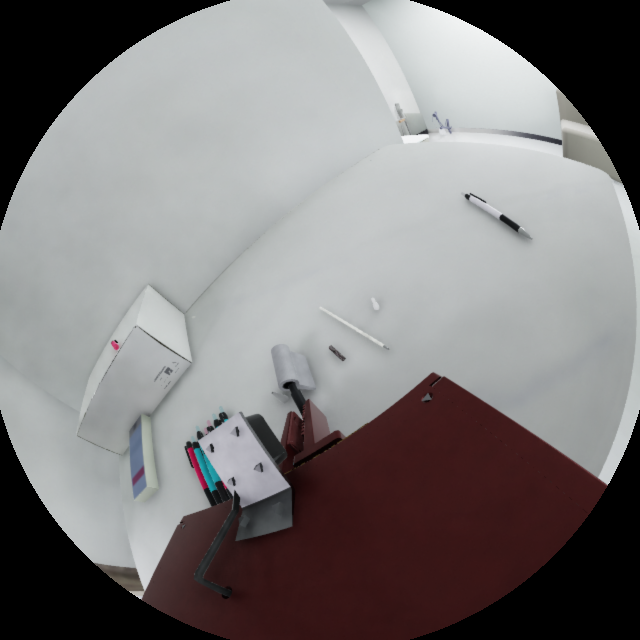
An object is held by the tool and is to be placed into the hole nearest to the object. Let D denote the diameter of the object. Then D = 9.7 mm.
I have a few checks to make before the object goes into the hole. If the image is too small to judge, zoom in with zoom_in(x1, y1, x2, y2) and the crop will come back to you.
zoom_in(260, 350, 360, 450)
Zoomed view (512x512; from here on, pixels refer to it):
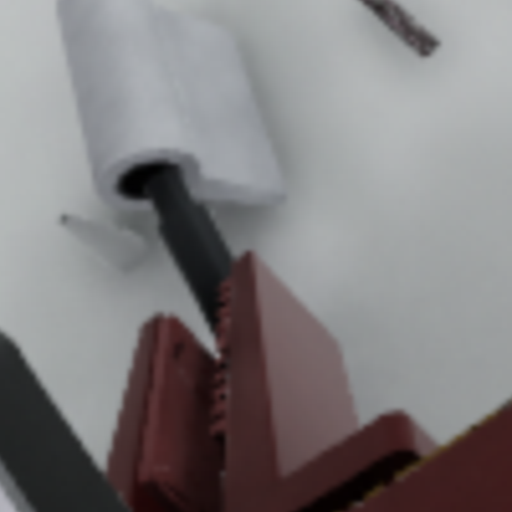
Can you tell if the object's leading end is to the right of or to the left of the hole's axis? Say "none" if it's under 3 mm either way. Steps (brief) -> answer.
Leading end at (162, 182), hole at (149, 180)
Gap along the axis ≈ 1.3 mm
Pushed straight in, it lands at (161, 176)
Its miss has a component of 12.7 px to the right
Scale that way ≈ 5.73 px/mm
Offset = 12.7 / 5.73 = 2.2 mm
=> none
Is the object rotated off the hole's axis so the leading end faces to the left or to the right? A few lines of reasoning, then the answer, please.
Leading end at (162, 182)
20 mm back along its center line: (211, 272)
If it were straight, that would be at (190, 280)
The difference has a component of 22.6 px to the right
At about 6.1 px/mm, that's 22.6 / 6.1 = 3.7 mm
Its back end leans asin(3.7 / 20) = 11° that way, so its leading end points to the left
=> left
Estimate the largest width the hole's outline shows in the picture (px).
59 px
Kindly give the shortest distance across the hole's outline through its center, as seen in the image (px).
32 px
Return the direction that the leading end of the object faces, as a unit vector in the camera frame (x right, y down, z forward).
[-0.47, -0.57, 0.67]
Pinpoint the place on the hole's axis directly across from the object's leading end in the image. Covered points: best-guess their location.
(150, 186)
